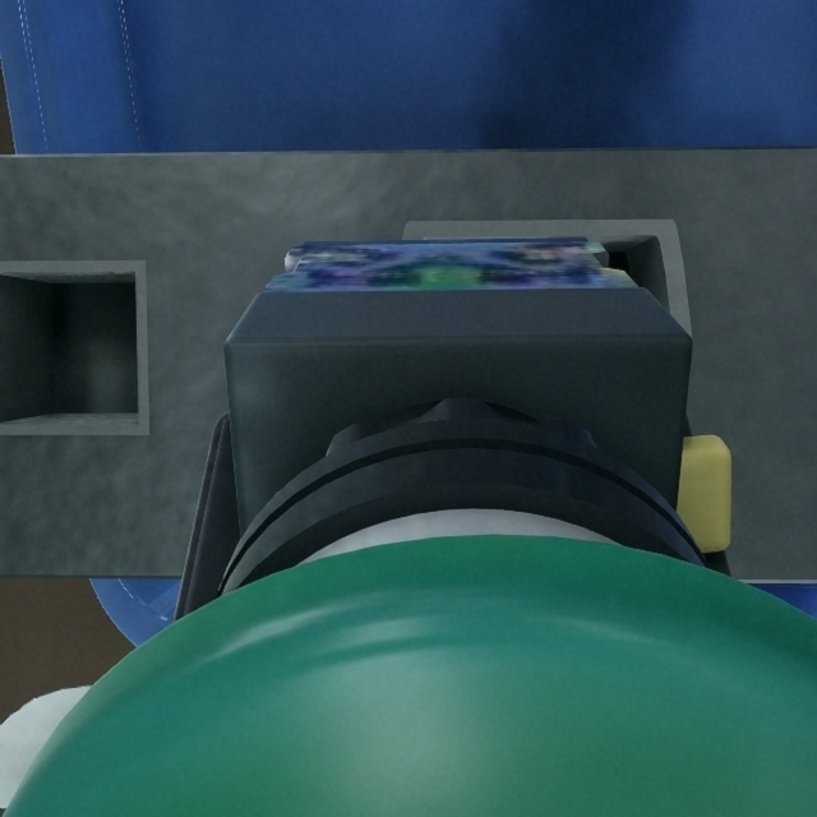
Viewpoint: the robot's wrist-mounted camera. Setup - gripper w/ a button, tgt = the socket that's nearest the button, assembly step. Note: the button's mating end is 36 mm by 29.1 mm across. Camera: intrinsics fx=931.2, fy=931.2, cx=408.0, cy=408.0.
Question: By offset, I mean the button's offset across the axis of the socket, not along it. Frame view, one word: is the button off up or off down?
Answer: down
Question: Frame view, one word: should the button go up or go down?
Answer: up
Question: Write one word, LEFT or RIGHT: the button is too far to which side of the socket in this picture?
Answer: LEFT
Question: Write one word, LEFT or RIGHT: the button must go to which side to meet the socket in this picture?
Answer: RIGHT
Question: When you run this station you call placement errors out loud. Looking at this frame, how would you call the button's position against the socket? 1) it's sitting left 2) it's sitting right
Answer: 1
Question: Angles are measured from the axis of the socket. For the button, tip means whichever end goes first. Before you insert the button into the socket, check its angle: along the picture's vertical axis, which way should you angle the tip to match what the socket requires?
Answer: Down
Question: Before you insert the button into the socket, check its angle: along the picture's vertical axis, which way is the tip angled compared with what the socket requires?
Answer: Up
